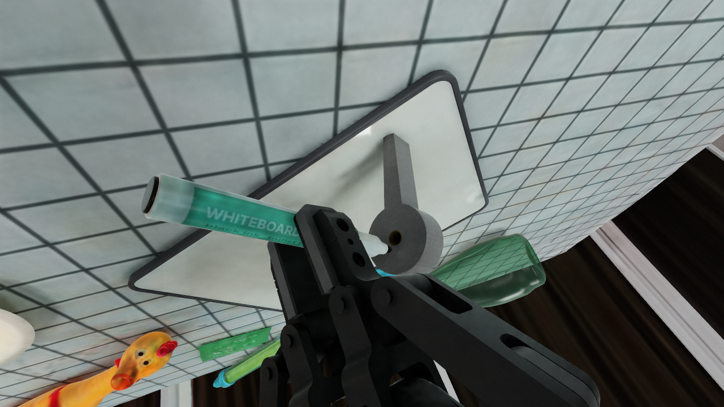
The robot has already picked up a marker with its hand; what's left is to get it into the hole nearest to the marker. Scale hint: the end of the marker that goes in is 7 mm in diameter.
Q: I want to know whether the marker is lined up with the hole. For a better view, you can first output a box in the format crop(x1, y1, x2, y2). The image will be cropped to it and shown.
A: crop(330, 200, 430, 300)
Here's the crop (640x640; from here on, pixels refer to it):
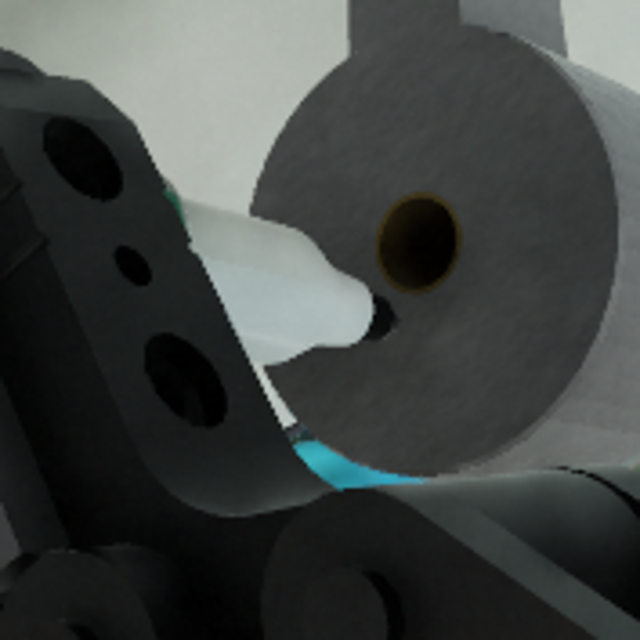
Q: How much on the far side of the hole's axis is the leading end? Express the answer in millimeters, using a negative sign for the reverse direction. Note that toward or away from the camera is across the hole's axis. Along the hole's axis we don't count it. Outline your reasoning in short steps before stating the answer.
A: Leading end at (394, 322), hole at (417, 242)
Gap along the axis ≈ 3.4 mm
Pushed straight in, it lands at (415, 327)
Its miss has a component of 17.5 px toward the camera
Scale that way ≈ 8.84 px/mm
Offset = 17.5 / 8.84 = 2.0 mm
Answer: -2.0
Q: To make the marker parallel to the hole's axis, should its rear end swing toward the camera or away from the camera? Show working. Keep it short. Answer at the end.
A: Leading end at (394, 322)
20 mm back along its center line: (247, 288)
If it were straight, that would be at (260, 292)
The difference has a component of 14.1 px away from the camera
At about 9.15 px/mm, that's 14.1 / 9.15 = 1.5 mm
Its rear end leans asin(1.5 / 20) = 4° that way, so its leading end points toward the camera
Answer: Toward
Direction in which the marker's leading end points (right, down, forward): [0.69, 0.25, 0.68]
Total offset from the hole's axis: 8.0 mm
